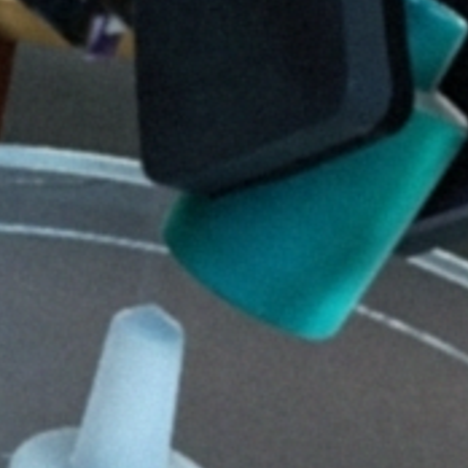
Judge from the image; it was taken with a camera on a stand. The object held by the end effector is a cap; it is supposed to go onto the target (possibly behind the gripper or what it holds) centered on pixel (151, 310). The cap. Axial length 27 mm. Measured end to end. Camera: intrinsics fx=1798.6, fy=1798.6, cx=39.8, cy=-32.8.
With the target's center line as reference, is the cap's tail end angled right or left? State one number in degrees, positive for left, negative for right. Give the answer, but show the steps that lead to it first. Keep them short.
Bottom at (244, 281)
20 mm back along its center line: (369, 73)
If it were straight, that would be at (295, 48)
The difference has a component of 78.6 px right
At about 12.75 px/mm, that's 78.6 / 12.75 = 6.2 mm
Its tail end leans asin(6.2 / 20) = 18° that way, so its bottom points left
So: -18
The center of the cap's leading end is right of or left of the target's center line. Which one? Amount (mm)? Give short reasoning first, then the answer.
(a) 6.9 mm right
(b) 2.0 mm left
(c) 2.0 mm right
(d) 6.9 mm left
Bottom at (244, 281), target at (151, 310)
Gap along the axis ≈ 4.3 mm
Pushed straight on, it lands at (233, 329)
Its miss has a component of 84.3 px right
Scale that way ≈ 12.22 px/mm
Offset = 84.3 / 12.22 = 6.9 mm
So: a
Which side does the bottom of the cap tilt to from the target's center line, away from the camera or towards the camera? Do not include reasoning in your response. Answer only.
towards
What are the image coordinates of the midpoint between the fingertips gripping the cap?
(370, 186)
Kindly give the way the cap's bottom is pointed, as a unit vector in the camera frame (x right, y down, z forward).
[-0.48, 0.86, 0.17]
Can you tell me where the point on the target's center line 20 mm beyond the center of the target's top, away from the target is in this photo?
(199, 81)
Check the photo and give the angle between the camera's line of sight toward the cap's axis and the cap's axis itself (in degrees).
75
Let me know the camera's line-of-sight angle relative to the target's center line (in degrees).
67
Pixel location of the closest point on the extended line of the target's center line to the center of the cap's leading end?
(161, 262)
